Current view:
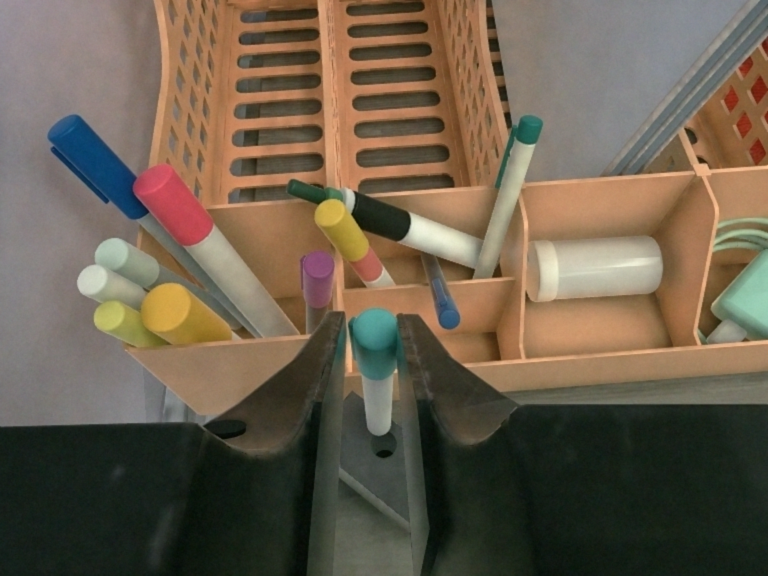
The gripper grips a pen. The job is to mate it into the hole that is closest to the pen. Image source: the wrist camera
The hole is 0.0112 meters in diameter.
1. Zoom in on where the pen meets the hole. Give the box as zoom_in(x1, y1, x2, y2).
zoom_in(330, 360, 450, 480)
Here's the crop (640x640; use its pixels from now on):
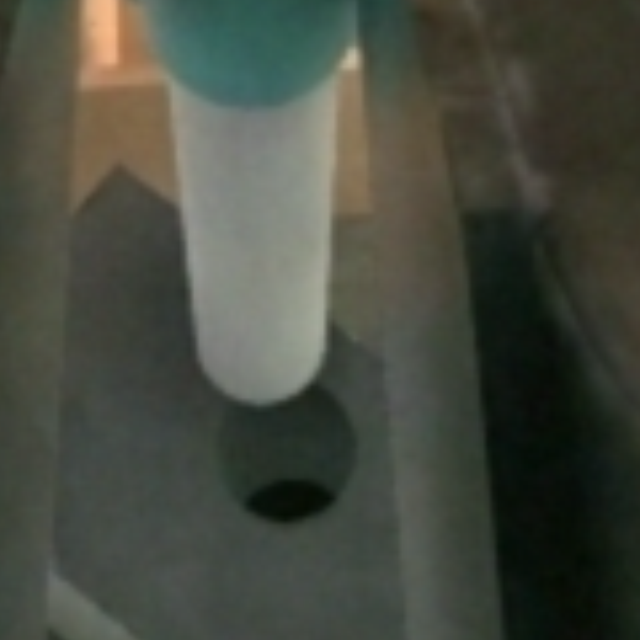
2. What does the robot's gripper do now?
Move the pen 1.9 mm to the right and 7.7 mm toward the bottom of the picture. Then push it straight in.
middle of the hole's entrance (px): (284, 448)
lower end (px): (260, 342)
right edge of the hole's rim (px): (357, 447)
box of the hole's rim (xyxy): [212, 376, 357, 522]
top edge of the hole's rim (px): (284, 376)
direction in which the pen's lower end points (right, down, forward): [0.00, 0.44, 0.90]
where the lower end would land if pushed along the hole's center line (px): (261, 349)
